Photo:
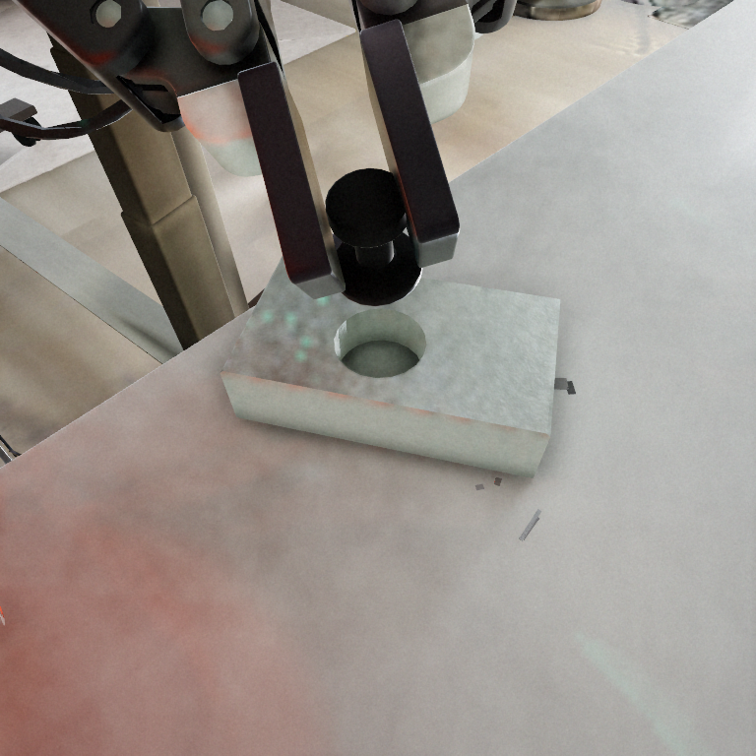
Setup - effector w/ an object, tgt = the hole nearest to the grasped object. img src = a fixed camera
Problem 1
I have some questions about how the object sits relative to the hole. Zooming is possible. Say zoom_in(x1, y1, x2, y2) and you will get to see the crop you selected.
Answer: zoom_in(210, 120, 510, 420)
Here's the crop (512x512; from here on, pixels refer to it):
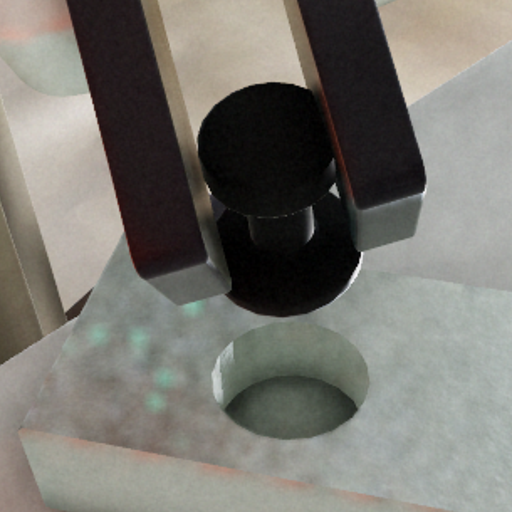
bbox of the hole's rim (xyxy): [212, 321, 369, 439]
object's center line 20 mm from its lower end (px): [269, 145]
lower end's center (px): [286, 256]
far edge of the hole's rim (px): [289, 321]
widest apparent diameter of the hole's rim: 158 px
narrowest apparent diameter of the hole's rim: 118 px
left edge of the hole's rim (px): [211, 379]
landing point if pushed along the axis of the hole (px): [288, 380]
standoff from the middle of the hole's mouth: 24 mm

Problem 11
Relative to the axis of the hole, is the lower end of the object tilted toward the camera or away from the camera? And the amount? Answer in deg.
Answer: away, 11°

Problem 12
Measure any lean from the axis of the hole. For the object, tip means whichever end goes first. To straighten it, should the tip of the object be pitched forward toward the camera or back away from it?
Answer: The tip should be pitched forward toward the camera.

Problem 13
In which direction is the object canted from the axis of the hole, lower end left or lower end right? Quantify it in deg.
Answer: right, 5°

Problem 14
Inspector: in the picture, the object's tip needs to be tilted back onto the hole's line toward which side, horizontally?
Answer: Left
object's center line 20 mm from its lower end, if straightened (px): [283, 120]

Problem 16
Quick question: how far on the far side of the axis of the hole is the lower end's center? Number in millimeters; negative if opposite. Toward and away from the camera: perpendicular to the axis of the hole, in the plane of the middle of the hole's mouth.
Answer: 0
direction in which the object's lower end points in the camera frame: [0.09, 0.45, 0.89]
